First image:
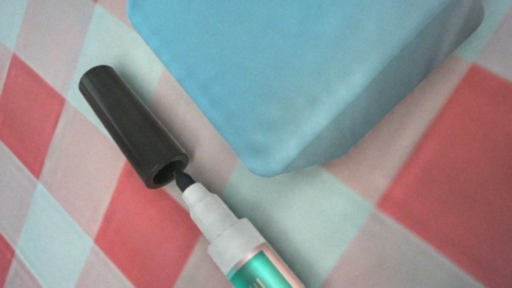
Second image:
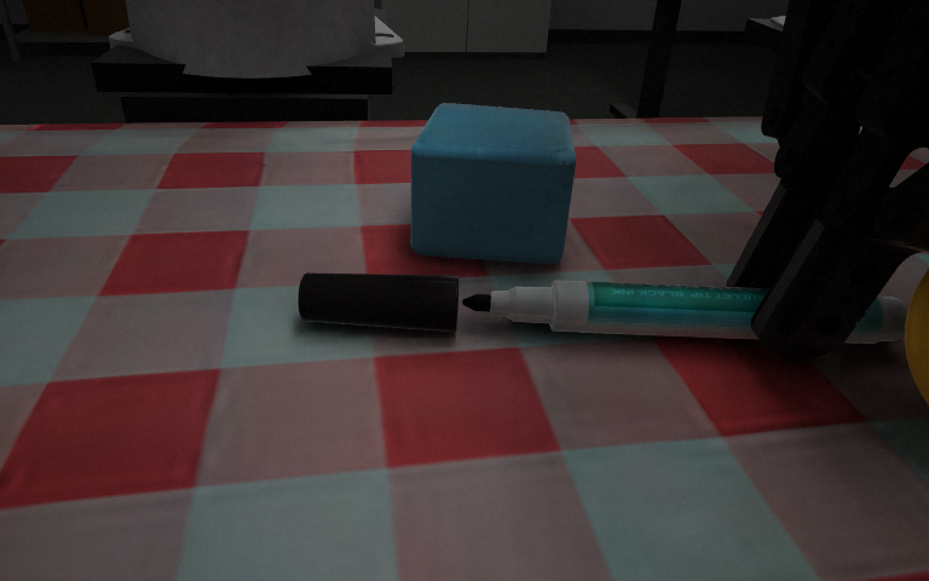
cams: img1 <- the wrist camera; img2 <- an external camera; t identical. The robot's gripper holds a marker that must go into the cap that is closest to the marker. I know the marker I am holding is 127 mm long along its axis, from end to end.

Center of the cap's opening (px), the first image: (168, 172)
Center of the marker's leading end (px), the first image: (175, 170)
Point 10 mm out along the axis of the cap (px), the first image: (186, 195)
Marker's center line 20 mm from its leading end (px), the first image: (214, 218)
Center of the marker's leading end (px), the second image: (462, 301)
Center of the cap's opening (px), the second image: (457, 303)
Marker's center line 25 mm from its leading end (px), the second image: (547, 305)
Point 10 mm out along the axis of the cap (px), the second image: (492, 305)
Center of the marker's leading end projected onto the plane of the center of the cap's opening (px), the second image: (457, 301)
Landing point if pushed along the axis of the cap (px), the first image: (173, 167)
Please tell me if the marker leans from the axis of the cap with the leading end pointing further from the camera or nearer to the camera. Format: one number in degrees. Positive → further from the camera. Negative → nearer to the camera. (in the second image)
-1
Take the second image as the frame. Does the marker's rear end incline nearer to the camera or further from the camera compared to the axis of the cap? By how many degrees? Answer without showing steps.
1 deg further
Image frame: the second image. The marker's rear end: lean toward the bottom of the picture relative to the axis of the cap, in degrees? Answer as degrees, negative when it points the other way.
-1
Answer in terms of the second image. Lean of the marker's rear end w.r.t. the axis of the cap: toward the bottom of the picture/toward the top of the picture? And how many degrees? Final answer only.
1 deg up
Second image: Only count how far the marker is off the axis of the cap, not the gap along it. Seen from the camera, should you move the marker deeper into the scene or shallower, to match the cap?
Shallower
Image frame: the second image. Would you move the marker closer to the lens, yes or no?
Yes
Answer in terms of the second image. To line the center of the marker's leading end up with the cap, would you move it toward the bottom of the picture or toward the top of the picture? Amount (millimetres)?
0.6 mm down
